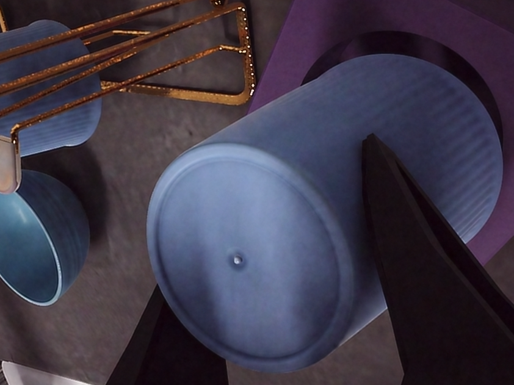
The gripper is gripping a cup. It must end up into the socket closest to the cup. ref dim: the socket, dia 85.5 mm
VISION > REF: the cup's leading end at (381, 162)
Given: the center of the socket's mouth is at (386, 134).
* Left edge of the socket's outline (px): (294, 110)
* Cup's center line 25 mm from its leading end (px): (359, 177)
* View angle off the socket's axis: 28 degrees
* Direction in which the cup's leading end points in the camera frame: [0.58, -0.21, 0.79]
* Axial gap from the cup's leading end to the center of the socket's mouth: 17 mm
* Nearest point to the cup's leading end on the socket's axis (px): (371, 148)
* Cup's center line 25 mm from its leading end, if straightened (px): (356, 188)
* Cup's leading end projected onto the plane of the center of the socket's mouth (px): (396, 146)
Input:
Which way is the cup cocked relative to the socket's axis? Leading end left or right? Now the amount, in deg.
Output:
0 degrees
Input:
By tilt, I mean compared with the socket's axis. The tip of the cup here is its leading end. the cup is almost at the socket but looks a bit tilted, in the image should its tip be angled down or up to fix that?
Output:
its tip should be angled up.
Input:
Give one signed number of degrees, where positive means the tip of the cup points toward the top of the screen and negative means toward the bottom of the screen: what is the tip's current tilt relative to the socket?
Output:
-11
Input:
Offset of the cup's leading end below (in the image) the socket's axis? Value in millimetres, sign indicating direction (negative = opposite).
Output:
4
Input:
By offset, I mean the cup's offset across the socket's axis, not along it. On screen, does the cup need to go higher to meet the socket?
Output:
Yes
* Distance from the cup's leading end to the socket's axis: 6 mm
